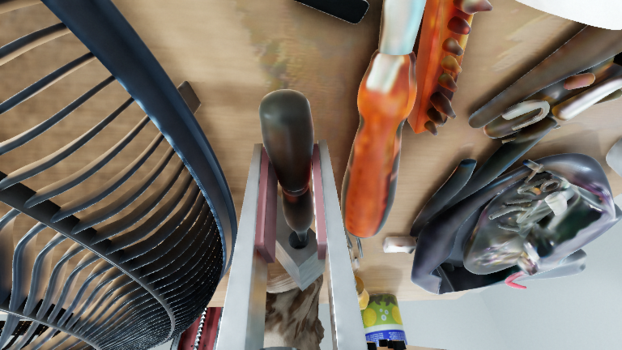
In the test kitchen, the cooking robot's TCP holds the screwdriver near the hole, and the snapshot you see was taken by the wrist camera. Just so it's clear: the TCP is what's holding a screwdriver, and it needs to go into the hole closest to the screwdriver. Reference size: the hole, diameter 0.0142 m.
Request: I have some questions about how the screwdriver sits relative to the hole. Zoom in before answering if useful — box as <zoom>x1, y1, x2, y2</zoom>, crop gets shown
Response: <zoom>250, 180, 350, 280</zoom>
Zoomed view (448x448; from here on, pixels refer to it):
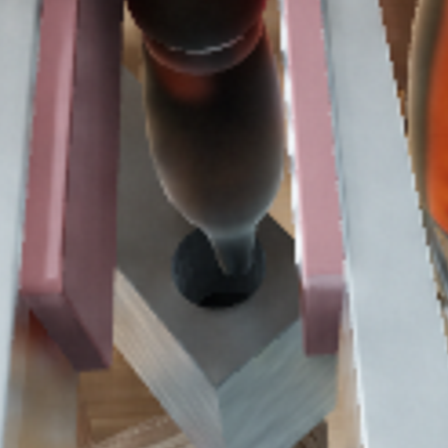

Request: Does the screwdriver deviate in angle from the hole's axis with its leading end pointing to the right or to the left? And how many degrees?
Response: Right, 1°

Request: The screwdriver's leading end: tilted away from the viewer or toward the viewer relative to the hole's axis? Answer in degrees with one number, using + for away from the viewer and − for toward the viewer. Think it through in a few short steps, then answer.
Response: If it were straight, the screwdriver would be seen about 29° from end-on
It's seen about 26° from end-on
Its back end leans 29 - 26 = 3° toward the viewer, so its leading end points away from the viewer
Final answer: 3

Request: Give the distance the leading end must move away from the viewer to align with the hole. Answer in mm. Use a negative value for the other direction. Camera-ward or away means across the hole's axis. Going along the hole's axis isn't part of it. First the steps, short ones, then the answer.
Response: Leading end at (236, 265), hole at (219, 264)
Gap along the axis ≈ 0.1 mm
Pushed straight in, it lands at (236, 265)
Its miss has a component of 3.5 px toward the viewer
Scale that way ≈ 6.07 px/mm
Offset = 3.5 / 6.07 = 0.6 mm
Final answer: 0.6

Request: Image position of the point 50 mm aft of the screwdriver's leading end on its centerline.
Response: (209, 66)

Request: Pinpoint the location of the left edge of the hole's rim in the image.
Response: (171, 271)

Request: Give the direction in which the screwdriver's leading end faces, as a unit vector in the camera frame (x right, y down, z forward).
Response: [0.03, 0.66, 0.75]

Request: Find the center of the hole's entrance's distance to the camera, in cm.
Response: 16.1 cm

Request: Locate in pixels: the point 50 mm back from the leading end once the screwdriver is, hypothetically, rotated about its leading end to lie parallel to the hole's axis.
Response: (212, 47)
